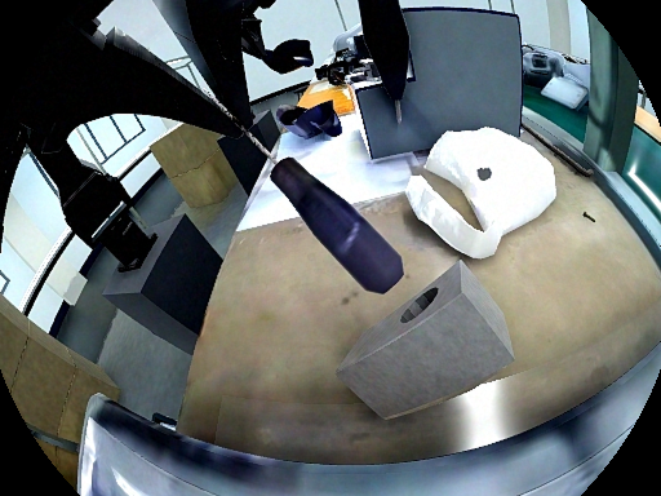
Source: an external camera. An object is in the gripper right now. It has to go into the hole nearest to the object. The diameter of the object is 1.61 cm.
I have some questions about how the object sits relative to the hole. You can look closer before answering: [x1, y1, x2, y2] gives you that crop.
[240, 150, 500, 410]
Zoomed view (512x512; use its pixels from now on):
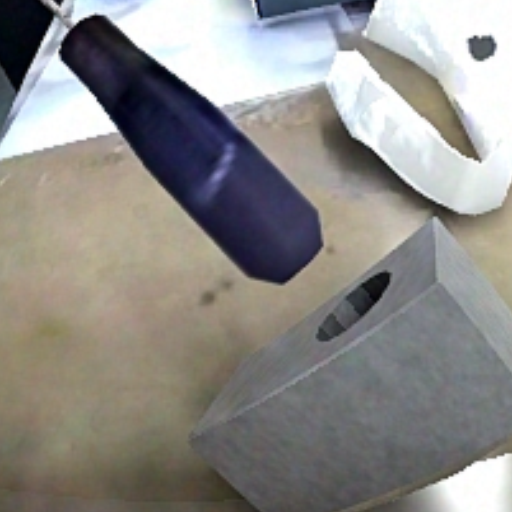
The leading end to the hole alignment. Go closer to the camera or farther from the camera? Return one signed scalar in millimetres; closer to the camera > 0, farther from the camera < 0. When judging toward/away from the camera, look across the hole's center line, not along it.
0
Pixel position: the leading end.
[301, 265]
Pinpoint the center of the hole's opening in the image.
[353, 306]
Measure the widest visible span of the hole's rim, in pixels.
100
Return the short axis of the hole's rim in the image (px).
26
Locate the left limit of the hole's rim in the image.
[315, 340]
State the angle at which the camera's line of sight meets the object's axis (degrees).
84
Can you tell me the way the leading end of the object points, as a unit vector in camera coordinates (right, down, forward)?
[0.67, 0.72, -0.18]
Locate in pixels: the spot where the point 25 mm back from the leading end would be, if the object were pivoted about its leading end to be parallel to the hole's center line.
[197, 154]
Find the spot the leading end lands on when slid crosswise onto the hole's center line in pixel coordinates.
[309, 258]
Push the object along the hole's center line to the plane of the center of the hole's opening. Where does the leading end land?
[346, 313]
